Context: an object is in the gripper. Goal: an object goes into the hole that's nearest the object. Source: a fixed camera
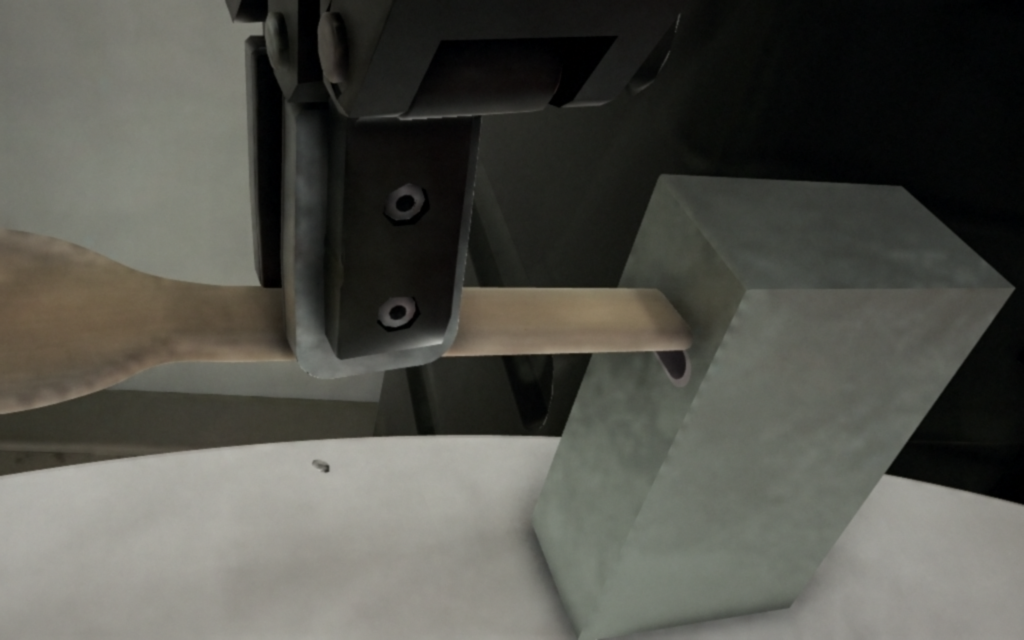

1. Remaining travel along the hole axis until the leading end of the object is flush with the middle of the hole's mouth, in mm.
1.1 mm
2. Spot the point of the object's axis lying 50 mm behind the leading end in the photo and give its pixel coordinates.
(403, 319)
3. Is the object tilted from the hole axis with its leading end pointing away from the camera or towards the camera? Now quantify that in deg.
Away, 8°
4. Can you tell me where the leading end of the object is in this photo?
(673, 318)
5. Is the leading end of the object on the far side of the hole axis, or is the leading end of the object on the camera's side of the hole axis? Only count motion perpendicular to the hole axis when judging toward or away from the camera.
Camera's side
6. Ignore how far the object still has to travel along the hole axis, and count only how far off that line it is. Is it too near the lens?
Yes
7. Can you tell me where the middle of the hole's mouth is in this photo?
(665, 345)
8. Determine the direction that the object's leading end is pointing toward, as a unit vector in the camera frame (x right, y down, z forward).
[0.86, 0.00, 0.50]
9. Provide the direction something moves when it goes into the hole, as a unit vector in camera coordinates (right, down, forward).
[0.93, -0.02, 0.37]
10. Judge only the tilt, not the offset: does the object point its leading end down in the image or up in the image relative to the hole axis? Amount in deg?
Down, 1°
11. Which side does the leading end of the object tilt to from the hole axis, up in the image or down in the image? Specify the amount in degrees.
Down, 1°
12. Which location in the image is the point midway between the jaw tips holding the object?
(354, 323)
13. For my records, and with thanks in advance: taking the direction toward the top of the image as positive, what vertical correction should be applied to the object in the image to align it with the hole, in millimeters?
-4.7 mm
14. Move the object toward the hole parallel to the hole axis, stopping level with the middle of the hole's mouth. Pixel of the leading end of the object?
(679, 318)
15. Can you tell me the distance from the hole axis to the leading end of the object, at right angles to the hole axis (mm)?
6.6 mm
